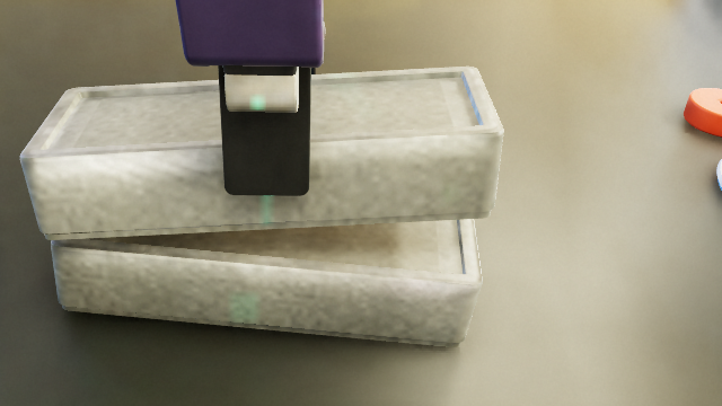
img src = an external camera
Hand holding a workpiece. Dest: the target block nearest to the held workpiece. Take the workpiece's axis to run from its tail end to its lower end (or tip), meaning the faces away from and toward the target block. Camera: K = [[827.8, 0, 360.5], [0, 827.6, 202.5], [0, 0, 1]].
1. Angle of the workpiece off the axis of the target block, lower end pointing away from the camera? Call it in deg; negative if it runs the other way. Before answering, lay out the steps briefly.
If it were straight, the workpiece would be seen about 57° from end-on
It's seen about 61° from end-on
Its tail end leans 61 - 57 = 4° away from the camera, so its lower end points towards the camera
=> -4
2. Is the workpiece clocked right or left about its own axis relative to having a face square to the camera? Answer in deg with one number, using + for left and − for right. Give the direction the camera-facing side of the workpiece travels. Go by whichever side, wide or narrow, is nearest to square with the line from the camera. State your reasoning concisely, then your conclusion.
Across its lower end, its midline runs from [68, 203] to [478, 180]
Square to the camera, that would run from [63, 215] to [474, 170]
So it's rolled about 7° left
=> 7
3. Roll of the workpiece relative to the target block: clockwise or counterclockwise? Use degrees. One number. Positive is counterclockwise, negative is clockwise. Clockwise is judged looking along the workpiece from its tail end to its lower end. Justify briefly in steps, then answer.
Across its lower end, its midline runs from [68, 203] to [478, 180]
Matched to the target block, that would run from [72, 196] to [480, 187]
So it's rolled about 4° counterclockwise
=> 4
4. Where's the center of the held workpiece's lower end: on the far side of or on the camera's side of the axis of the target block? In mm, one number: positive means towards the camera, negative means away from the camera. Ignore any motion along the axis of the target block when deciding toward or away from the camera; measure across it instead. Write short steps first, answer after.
Lower end at [273, 192], target block at [276, 218]
Gap along the axis ≈ 11.2 mm
Pushed straight on, it lands at [272, 222]
Its miss has a component of 4.7 px towards the camera
Scale that way ≈ 1.83 px/mm
Offset = 4.7 / 1.83 = 2.6 mm
=> 2.6
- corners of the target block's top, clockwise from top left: [97, 159], [472, 195], [485, 286], [45, 245]
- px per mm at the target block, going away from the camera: 1.8
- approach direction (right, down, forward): [-0.09, 0.83, 0.54]
